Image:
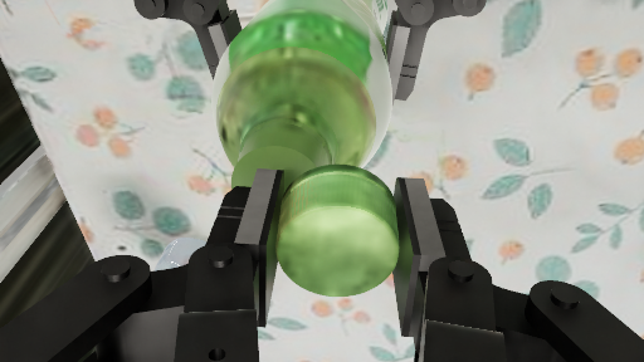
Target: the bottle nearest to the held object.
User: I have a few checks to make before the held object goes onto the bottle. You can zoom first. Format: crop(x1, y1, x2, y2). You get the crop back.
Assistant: crop(150, 10, 480, 340)
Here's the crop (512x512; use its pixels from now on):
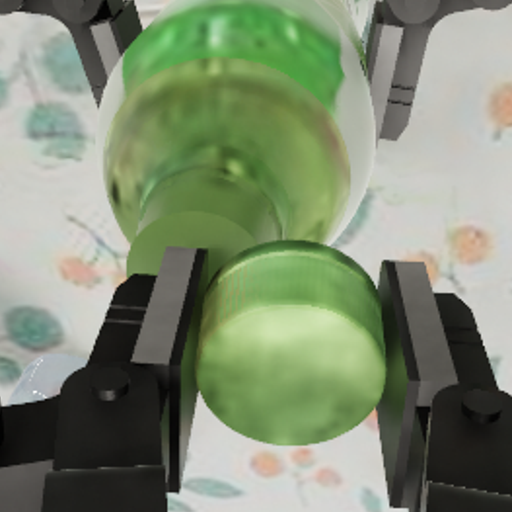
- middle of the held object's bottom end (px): (291, 314)
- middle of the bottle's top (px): (197, 276)
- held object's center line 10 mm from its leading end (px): (291, 352)
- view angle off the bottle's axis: 32°
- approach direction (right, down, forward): [0.09, -0.50, 0.86]
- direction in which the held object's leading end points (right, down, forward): [0.03, -0.56, 0.83]
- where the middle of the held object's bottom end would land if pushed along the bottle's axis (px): (293, 299)
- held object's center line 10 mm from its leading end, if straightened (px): (287, 348)
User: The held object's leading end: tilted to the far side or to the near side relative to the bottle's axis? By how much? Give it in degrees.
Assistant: near side, 3°
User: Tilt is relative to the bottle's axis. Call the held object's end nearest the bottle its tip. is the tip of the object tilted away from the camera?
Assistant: no
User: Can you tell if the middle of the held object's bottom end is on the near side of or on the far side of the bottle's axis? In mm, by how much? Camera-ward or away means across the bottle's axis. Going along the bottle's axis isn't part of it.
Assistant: far side, 1 mm
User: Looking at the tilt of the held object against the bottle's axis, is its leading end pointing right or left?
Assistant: left
